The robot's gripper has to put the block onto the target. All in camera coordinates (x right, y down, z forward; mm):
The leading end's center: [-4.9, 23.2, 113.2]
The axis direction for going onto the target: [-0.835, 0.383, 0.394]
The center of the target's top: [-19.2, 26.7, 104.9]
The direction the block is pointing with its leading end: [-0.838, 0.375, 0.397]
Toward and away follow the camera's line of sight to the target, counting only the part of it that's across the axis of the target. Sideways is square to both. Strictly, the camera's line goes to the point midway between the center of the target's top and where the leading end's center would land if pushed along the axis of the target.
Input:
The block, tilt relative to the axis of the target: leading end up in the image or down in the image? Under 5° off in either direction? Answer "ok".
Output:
ok
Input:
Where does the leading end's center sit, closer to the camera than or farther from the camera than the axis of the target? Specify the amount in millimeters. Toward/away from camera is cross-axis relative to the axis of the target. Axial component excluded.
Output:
Farther, 13.7 mm
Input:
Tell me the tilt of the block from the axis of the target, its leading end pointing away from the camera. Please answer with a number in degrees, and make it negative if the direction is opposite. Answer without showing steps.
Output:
0
